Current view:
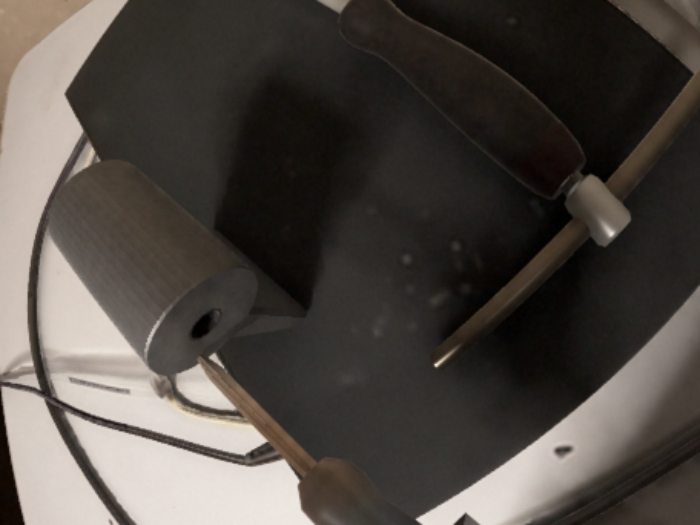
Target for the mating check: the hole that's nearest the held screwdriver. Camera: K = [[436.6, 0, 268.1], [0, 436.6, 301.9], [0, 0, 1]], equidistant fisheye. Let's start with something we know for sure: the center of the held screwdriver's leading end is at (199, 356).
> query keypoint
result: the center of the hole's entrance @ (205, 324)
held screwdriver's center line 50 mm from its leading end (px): (362, 518)

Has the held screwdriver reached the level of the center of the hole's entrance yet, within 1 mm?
yes
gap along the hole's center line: 0.1 mm
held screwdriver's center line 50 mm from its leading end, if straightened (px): (359, 519)
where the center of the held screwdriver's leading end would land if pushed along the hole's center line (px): (198, 355)

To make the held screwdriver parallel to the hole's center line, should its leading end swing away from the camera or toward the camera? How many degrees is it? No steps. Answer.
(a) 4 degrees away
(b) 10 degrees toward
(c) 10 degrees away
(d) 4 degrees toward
d

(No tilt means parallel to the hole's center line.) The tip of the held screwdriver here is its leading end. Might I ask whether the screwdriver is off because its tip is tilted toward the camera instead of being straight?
No

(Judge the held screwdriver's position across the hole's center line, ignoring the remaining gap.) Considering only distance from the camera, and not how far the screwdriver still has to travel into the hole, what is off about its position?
It is too far from the camera

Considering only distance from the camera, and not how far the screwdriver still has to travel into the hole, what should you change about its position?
Move it closer to the camera
